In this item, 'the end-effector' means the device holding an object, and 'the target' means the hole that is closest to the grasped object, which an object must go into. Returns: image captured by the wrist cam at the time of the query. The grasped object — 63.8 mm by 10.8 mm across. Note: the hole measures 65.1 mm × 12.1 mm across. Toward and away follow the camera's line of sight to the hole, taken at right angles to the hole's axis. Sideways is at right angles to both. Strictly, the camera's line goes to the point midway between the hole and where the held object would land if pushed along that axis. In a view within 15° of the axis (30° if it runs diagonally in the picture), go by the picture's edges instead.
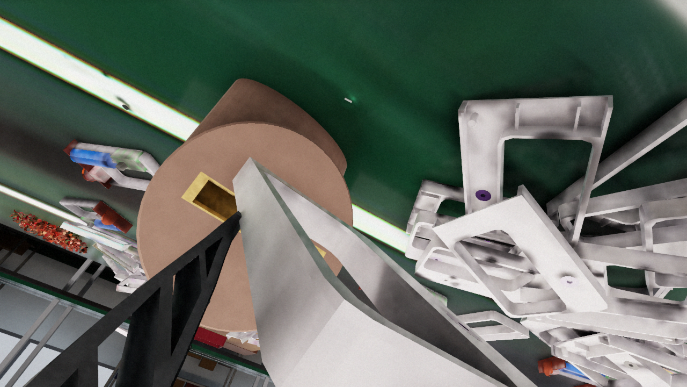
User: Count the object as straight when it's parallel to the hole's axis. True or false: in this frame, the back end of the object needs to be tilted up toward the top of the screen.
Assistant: True
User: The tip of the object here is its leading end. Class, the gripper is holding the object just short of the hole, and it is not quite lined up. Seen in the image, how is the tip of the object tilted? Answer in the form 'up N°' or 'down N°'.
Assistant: up 12°
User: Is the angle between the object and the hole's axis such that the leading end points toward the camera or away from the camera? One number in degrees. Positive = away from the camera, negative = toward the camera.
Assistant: +1
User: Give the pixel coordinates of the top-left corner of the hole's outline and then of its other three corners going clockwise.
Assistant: (209, 179), (319, 250), (306, 270), (192, 201)
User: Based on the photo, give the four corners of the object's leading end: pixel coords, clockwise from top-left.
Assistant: (249, 156), (369, 239), (355, 258), (232, 180)
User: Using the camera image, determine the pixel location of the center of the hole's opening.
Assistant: (261, 228)
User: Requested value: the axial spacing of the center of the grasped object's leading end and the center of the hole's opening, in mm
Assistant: 30.7 mm
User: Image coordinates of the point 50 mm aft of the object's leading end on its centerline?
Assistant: (355, 269)
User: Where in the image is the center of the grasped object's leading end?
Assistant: (308, 213)
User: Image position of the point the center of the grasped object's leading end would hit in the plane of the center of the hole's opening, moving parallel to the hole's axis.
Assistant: (285, 205)
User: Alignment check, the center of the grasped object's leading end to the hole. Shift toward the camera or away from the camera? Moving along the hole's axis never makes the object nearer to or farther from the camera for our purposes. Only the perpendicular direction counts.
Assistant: Toward
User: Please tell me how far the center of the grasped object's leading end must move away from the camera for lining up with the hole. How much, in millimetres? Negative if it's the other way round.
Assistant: -5.1
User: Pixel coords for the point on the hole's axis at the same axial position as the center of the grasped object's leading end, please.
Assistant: (279, 241)
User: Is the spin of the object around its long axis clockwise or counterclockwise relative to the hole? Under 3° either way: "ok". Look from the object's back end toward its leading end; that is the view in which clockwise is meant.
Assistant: ok
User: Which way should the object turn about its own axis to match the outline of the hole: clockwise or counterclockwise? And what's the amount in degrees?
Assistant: Clockwise, 1°
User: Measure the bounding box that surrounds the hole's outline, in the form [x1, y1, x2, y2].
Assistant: [192, 179, 319, 270]
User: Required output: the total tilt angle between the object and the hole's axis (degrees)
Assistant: 12°
